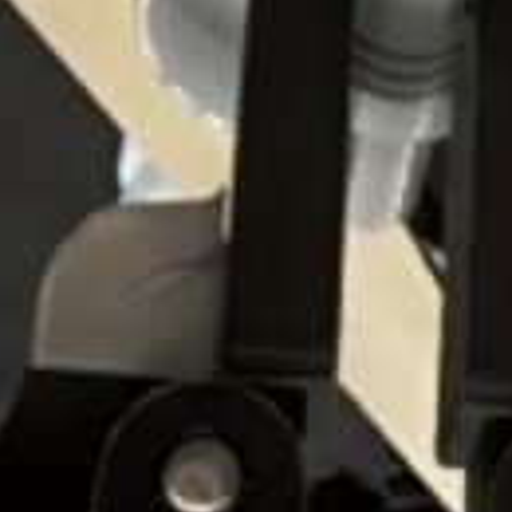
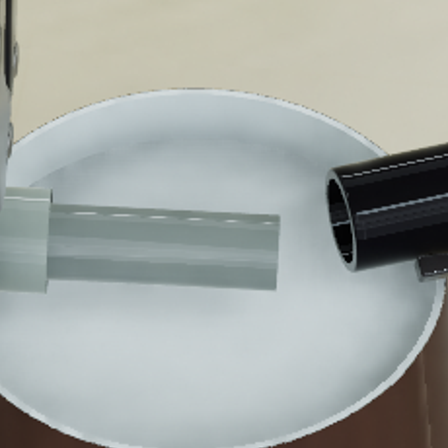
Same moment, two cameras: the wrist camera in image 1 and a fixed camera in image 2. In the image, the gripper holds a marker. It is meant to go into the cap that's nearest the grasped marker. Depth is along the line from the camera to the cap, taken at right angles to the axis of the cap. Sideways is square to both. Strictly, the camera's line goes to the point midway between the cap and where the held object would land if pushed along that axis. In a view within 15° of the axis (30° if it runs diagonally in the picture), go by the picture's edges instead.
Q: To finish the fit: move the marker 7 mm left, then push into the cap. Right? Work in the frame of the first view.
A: No. That move goes the wrong way. Swing the marker's tail end 14.4° left and 11.4° to the far side, pivoting on its leading end. Move the marker 7 mm right. Then guide it straight in.
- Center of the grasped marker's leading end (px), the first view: (370, 187)
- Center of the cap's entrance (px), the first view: (457, 189)
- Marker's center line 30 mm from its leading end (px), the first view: (396, 55)
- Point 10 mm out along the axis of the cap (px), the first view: (436, 146)
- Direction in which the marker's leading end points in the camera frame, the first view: [-0.01, 0.55, 0.84]
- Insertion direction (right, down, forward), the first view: [0.29, 0.59, 0.75]
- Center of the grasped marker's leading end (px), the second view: (277, 253)
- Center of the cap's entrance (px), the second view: (340, 221)
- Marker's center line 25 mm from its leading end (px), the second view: (64, 242)
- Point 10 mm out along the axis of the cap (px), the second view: (259, 238)
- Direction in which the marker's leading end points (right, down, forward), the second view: [1.00, 0.05, -0.01]
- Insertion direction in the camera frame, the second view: [0.96, -0.21, 0.17]
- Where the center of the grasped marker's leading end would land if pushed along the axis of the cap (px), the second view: (357, 236)
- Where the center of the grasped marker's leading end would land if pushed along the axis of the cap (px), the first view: (393, 227)

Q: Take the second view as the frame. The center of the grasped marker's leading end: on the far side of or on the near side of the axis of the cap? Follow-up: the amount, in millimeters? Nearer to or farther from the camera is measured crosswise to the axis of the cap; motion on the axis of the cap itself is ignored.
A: Near side, 7 mm

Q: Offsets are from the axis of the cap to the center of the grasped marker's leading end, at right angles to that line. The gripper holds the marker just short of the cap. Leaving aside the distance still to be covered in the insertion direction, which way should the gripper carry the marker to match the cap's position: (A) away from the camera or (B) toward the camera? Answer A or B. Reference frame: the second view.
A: A

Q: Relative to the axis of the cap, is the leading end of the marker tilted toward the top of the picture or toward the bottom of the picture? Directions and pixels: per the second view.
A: Down

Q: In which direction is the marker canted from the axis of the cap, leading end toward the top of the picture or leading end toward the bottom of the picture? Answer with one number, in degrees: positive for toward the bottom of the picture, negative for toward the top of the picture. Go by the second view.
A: 15.2
